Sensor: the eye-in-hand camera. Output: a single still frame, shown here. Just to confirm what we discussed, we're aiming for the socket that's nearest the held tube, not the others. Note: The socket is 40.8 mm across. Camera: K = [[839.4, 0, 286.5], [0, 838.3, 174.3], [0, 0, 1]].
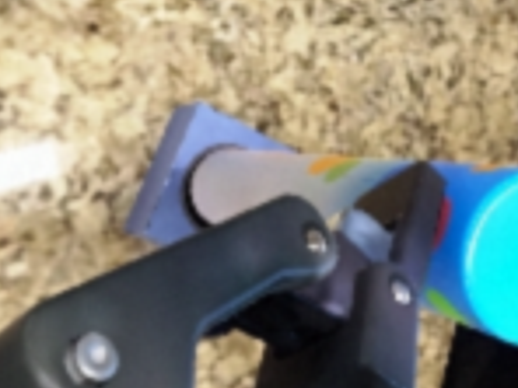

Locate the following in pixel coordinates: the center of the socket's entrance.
(228, 193)

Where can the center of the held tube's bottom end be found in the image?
(229, 187)

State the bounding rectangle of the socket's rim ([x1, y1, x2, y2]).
[185, 148, 268, 237]

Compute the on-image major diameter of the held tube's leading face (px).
78 px

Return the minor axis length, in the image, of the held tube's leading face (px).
76 px

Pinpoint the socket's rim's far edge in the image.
(268, 192)

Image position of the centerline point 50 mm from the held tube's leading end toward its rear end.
(263, 195)

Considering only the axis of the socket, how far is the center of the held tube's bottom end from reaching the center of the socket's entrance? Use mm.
Hard to tell from this far: probably 3 to 42 mm. A closer look would settle it.

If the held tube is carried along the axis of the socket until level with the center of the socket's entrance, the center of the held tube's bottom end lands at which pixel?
(218, 187)

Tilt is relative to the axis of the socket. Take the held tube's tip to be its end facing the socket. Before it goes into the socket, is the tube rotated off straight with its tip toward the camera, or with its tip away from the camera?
It's rotated with its tip away from the camera.

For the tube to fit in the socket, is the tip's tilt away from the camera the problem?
Yes

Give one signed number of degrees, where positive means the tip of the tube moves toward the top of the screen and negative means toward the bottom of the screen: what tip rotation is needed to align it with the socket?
-3

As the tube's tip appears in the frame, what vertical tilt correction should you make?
Tip tilted down

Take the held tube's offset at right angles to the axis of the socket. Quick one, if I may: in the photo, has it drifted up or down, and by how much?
Up, 2.4 mm

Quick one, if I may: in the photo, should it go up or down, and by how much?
Down, 2.4 mm

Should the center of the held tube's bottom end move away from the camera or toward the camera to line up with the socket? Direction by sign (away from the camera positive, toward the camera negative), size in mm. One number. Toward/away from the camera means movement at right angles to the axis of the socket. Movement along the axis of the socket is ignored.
4.6

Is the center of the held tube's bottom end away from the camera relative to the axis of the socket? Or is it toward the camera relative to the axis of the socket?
toward
